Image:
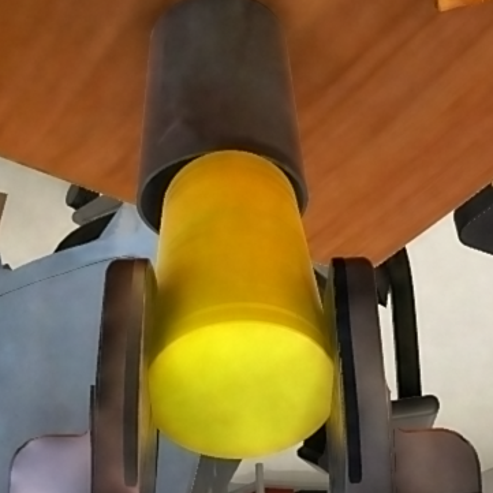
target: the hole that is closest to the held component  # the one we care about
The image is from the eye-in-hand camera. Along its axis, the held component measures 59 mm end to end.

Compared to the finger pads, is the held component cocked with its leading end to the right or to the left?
Left
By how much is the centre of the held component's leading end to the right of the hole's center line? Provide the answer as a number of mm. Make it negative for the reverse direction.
1.8
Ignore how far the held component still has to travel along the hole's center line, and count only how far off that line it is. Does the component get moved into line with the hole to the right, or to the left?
left
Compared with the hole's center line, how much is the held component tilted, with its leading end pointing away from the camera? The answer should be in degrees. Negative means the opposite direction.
26
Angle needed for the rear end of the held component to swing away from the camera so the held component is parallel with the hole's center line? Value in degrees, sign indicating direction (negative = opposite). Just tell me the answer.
26
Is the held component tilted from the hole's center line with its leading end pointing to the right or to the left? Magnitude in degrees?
1° left
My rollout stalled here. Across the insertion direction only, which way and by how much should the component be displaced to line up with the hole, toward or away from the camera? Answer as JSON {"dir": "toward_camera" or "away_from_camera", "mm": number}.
{"dir": "away_from_camera", "mm": 18.1}
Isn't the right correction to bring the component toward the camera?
No
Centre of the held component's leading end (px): (229,210)
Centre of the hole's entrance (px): (222,205)
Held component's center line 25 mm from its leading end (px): (233,273)
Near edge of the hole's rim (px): (220,153)
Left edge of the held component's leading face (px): (163,212)
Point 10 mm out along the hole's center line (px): (222,238)
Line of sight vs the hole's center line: 55°
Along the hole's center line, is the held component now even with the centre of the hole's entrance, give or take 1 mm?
No
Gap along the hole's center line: 14.3 mm
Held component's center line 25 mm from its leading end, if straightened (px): (233,310)
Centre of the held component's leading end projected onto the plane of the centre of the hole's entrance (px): (228,160)
